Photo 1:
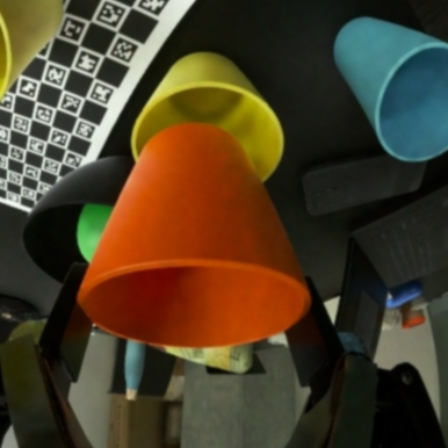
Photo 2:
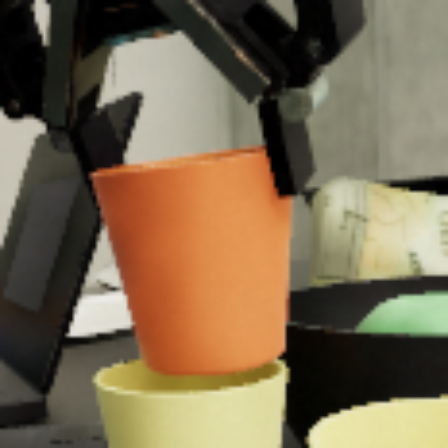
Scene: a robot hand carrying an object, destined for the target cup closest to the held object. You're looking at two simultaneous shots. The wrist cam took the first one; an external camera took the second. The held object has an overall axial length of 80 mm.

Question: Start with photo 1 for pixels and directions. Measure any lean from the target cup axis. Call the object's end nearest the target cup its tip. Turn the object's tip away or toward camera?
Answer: toward
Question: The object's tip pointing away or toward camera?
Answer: away
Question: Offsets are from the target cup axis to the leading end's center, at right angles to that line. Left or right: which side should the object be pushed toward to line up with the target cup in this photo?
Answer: right
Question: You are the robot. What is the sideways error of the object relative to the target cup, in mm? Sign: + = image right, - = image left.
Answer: -7.1 mm
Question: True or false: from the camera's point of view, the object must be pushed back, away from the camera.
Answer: False
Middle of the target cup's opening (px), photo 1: [208, 151]
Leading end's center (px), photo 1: [194, 169]
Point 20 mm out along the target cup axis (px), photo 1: [208, 179]
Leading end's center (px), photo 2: [213, 357]
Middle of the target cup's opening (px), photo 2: [189, 371]
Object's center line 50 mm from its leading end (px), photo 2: [199, 236]
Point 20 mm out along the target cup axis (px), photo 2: [186, 323]
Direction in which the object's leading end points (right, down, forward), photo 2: [0.14, 0.95, 0.26]
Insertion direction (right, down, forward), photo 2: [0.08, 0.98, 0.20]
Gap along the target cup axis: 4.3 mm
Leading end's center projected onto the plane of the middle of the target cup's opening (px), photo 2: [214, 367]
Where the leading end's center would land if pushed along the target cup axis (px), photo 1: [194, 164]
